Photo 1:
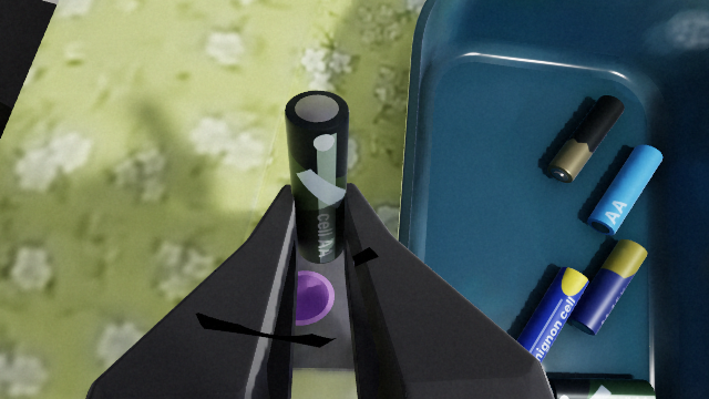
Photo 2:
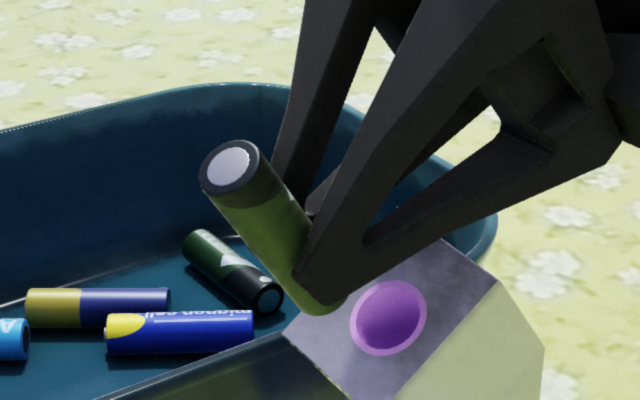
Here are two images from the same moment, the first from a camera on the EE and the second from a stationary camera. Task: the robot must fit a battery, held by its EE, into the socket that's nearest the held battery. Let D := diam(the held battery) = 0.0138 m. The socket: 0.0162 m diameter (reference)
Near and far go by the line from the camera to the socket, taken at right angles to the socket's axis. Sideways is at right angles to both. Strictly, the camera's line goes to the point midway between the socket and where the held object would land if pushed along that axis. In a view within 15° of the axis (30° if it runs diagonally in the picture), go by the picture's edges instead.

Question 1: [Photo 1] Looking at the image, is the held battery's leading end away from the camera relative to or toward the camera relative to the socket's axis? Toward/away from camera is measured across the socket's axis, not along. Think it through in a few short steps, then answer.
Photo 1: leading end at (320, 247), socket at (302, 296)
Photo 2: leading end at (326, 294), socket at (387, 317)
Let g be the gap along the axis, d the offset away from photo 1's camera, and s the offset to the right in photo 1
s ≈ 6.9 mm
In photo 1 it looks 13.1 mm out along the axis: 0.56 g + 0.83 d - 0.03 s = 13.1
In photo 2 it looks 13.1 mm out along the axis: 0.56 g - 0.24 d + 0.79 s = 13.1
Solving: g = 15.9 mm, d = 5.3 mm
Answer: Away
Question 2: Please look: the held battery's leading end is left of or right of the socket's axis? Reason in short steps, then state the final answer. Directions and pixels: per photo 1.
Leading end at (320, 247), socket at (302, 296)
Gap along the axis ≈ 16.0 mm
Pushed straight in, it lands at (323, 280)
Its miss has a component of 22.3 px right
Scale that way ≈ 3.24 px/mm
Offset = 22.3 / 3.24 = 6.9 mm
Answer: Right
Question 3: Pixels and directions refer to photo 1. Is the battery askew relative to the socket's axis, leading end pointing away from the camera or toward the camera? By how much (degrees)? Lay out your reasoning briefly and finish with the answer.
Leading end at (320, 247)
50 mm back along its center line: (316, 109)
If it were straight, that would be at (309, 100)
The difference has a component of 9.0 px toward the camera
At about 2.63 px/mm, that's 9.0 / 2.63 = 3.4 mm
Its rear end leans asin(3.4 / 50) = 4° that way, so its leading end points away from the camera
Answer: Away, 4 degrees
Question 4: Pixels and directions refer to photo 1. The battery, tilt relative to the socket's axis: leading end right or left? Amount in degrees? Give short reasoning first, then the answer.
Leading end at (320, 247)
50 mm back along its center line: (316, 109)
If it were straight, that would be at (309, 100)
The difference has a component of 6.0 px right
At about 4.66 px/mm, that's 6.0 / 4.66 = 1.3 mm
Its rear end leans asin(1.3 / 50) = 1° that way, so its leading end points left
Answer: Left, 1 degree
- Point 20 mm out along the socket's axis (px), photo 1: (296, 255)
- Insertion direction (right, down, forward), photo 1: [0.00, 0.71, 0.70]
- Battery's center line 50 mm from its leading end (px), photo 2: (228, 167)
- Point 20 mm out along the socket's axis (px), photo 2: (354, 279)
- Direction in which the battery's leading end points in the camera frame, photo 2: [0.39, 0.56, 0.73]
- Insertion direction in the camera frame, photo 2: [0.41, 0.50, 0.76]
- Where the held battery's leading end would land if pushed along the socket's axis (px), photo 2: (354, 323)
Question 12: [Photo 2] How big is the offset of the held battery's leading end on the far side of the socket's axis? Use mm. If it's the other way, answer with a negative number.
5.2
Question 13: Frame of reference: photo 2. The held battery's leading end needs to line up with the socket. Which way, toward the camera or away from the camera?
Toward
